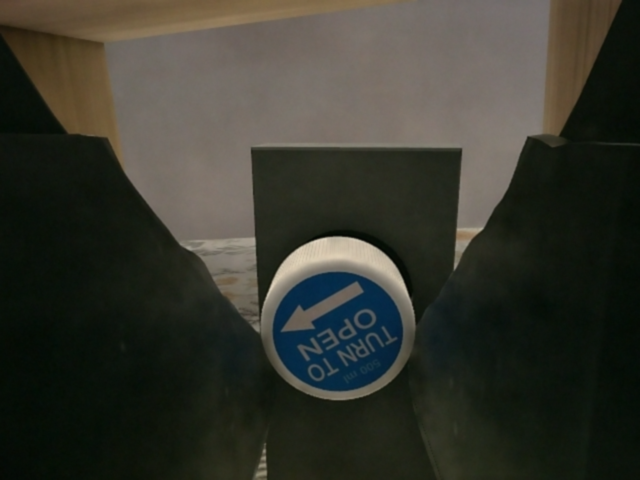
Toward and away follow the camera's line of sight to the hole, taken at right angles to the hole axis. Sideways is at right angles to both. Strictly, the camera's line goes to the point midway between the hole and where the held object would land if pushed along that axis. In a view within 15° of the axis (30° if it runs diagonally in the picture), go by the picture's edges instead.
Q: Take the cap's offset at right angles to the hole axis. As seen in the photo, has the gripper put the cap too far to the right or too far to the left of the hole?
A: It has put it too far to the left.

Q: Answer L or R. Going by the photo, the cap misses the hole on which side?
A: L

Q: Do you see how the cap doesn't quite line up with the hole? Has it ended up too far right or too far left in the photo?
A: It's ended up too far left.

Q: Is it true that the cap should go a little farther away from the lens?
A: Yes

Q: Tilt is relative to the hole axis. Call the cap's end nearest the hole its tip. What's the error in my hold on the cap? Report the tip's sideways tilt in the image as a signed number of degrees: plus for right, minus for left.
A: -9°

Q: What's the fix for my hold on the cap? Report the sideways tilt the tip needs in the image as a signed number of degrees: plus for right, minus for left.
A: 9°

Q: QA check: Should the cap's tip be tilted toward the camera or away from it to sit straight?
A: The tip should be tilted 5° toward the camera.

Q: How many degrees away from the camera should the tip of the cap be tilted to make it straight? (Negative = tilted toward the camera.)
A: -5°

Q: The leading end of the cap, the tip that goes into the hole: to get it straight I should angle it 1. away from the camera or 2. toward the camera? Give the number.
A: 2
